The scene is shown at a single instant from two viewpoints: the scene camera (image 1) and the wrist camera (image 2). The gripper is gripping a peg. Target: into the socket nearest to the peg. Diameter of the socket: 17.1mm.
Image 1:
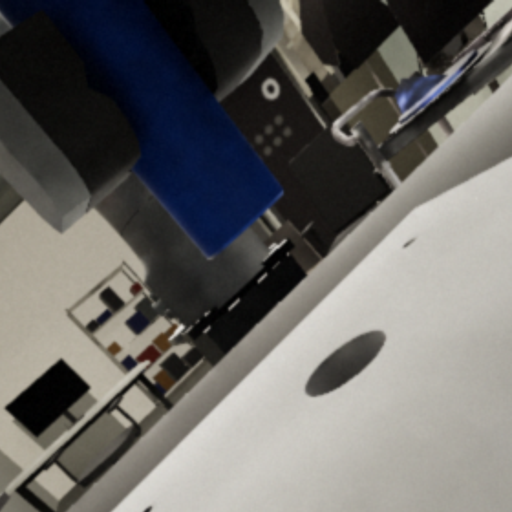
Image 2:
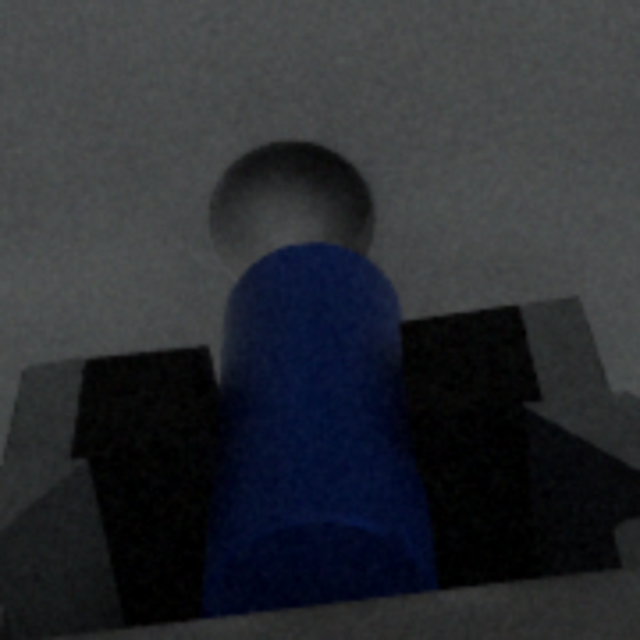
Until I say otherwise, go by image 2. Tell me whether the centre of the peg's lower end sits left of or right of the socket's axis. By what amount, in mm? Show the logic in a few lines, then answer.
Leading end at [313, 324], socket at [291, 222]
Gap along the axis ≈ 28.5 mm
Pushed straight in, it lands at [307, 223]
Its miss has a component of 16.1 px right
Scale that way ≈ 9.58 px/mm
Offset = 16.1 / 9.58 = 1.7 mm
=> 1.7 mm right

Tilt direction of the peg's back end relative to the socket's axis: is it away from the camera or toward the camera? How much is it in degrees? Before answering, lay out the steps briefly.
If it were straight, the peg would be seen about 22° from end-on
It's seen about 24° from end-on
Its back end leans 24 - 22 = 2° away from the camera, so its leading end points toward the camera
=> 2 degrees away
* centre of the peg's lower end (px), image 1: [246, 227]
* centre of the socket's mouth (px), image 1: [343, 362]
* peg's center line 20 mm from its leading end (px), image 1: [160, 119]
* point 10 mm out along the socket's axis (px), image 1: [308, 320]
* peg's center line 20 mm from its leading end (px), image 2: [316, 424]
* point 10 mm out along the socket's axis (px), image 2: [292, 254]
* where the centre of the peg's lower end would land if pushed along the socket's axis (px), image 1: [350, 356]
